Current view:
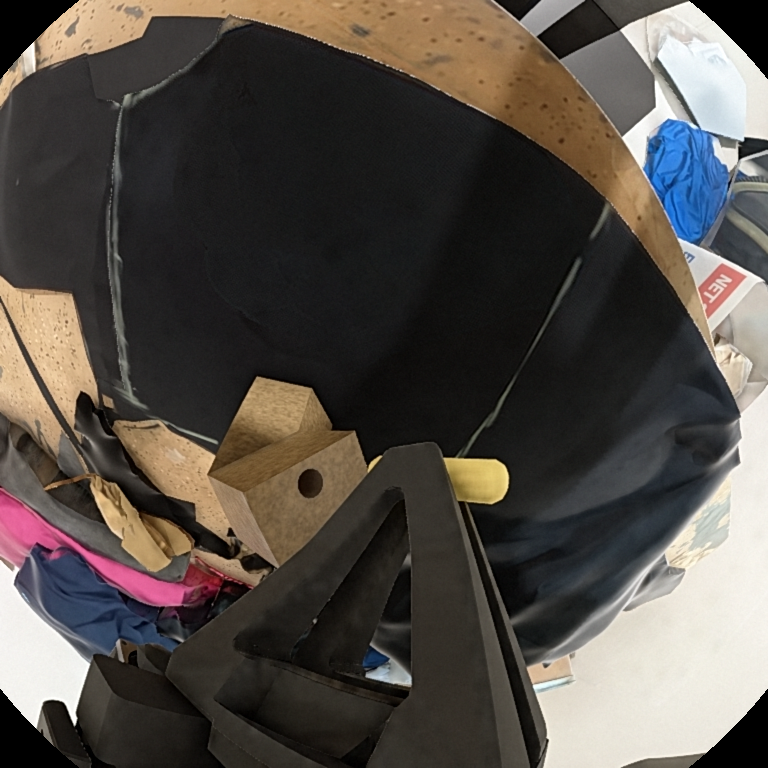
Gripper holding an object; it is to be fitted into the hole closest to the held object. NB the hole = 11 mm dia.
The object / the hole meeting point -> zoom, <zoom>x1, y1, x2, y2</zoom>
<zoom>250, 350, 510, 610</zoom>
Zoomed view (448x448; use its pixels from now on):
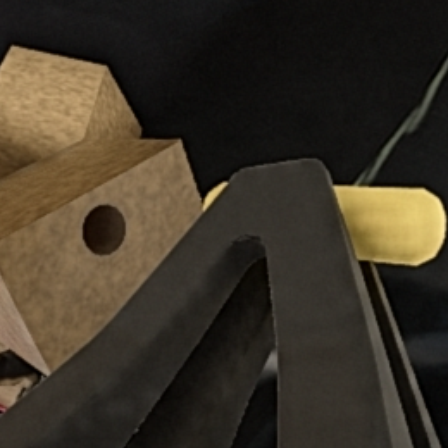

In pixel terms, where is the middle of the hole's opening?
[104, 230]

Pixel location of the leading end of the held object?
[213, 209]

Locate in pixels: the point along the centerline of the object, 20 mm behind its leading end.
[317, 219]

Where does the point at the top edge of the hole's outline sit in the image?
[109, 204]

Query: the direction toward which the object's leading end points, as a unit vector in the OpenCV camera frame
[-0.79, 0.07, 0.61]

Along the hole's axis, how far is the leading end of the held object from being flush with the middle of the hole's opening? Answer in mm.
32 mm

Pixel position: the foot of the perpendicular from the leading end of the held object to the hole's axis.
[209, 252]

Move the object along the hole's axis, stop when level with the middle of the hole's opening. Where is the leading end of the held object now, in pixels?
[108, 195]

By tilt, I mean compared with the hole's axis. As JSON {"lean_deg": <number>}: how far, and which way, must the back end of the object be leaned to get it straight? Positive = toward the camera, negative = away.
{"lean_deg": 6.9}

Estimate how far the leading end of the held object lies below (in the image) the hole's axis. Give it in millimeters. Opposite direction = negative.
-7

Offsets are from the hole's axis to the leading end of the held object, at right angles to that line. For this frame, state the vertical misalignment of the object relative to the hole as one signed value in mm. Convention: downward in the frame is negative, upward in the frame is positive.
+7 mm
